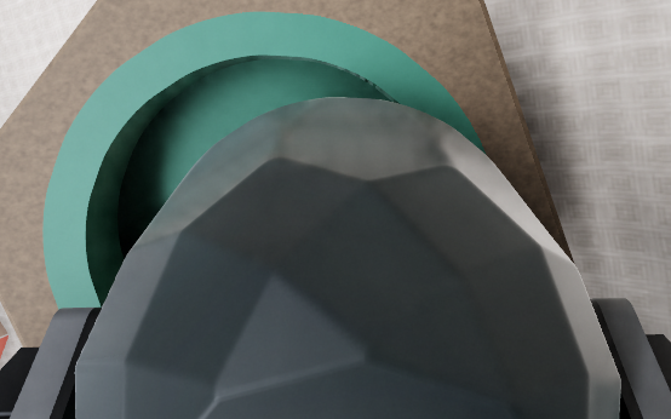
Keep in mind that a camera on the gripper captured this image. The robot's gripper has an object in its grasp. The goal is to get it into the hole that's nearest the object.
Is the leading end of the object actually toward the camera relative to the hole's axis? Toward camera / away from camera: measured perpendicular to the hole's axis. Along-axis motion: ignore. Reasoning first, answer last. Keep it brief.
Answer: Leading end at (345, 284), hole at (276, 244)
Gap along the axis ≈ 11.2 mm
Pushed straight in, it lands at (345, 268)
Its miss has a component of 14.7 px away from the camera
Scale that way ≈ 4.58 px/mm
Offset = 14.7 / 4.58 = 3.2 mm
Final answer: No

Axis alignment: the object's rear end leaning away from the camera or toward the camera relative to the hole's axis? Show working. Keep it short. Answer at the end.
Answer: Leading end at (345, 284)
30 mm back along its center line: (348, 368)
If it were straight, that would be at (348, 345)
The difference has a component of 23.6 px away from the camera
At about 6.32 px/mm, that's 23.6 / 6.32 = 3.7 mm
Its rear end leans asin(3.7 / 30) = 7° that way, so its leading end points toward the camera
Final answer: Away

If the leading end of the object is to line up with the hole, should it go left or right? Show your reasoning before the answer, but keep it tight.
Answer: Leading end at (345, 284), hole at (276, 244)
Gap along the axis ≈ 11.2 mm
Pushed straight in, it lands at (345, 268)
Its miss has a component of 71.2 px right
Scale that way ≈ 4.72 px/mm
Offset = 71.2 / 4.72 = 15.1 mm
Final answer: Left

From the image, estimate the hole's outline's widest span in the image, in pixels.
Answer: 377

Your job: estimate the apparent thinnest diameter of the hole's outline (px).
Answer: 363

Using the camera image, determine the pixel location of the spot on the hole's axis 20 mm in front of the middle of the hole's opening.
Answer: (266, 271)

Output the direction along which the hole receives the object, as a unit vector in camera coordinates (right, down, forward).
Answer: [-0.05, -0.14, 0.99]

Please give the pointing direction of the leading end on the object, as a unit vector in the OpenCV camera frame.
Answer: [-0.05, -0.26, 0.96]

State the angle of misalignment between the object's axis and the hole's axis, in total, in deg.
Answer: 7

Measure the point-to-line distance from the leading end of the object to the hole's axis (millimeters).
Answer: 15.4
